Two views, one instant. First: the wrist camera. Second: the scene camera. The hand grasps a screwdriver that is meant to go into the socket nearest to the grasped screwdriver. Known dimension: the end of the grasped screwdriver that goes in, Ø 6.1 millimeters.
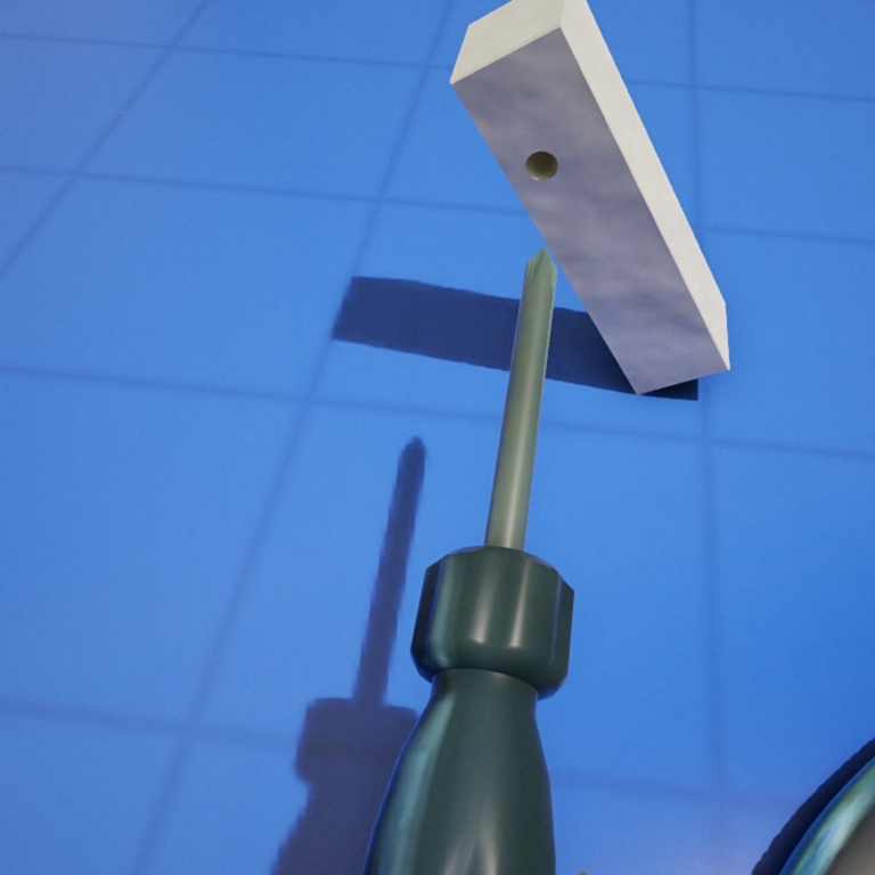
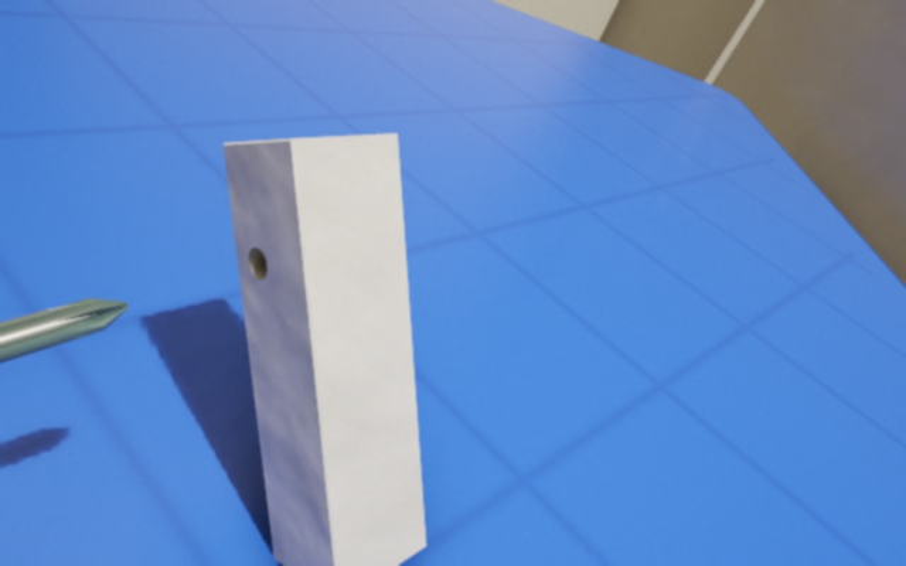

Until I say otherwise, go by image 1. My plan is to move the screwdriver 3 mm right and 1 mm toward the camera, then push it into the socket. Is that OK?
Not yet. That move goes the wrong way. Swing the screwdriver's tail end 6° toward the camera, pivoting on its leading end. Move the screwdriver 3 mm left and 1 mm toward the camera. Then guide it straight in.
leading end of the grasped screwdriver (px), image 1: [544, 250]
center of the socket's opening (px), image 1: [541, 166]
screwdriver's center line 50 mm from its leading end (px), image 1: [515, 467]
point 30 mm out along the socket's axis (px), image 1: [527, 251]
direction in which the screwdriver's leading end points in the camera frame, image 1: [0.16, -0.82, 0.55]
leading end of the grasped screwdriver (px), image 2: [126, 305]
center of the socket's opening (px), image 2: [257, 263]
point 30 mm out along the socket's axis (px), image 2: [107, 293]
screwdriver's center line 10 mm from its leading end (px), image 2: [65, 323]
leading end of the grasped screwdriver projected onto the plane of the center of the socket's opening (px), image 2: [264, 275]
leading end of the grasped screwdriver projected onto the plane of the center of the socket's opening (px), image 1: [556, 170]

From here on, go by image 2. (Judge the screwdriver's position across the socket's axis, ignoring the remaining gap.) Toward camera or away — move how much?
2 mm away from the camera.

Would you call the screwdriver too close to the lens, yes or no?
Yes
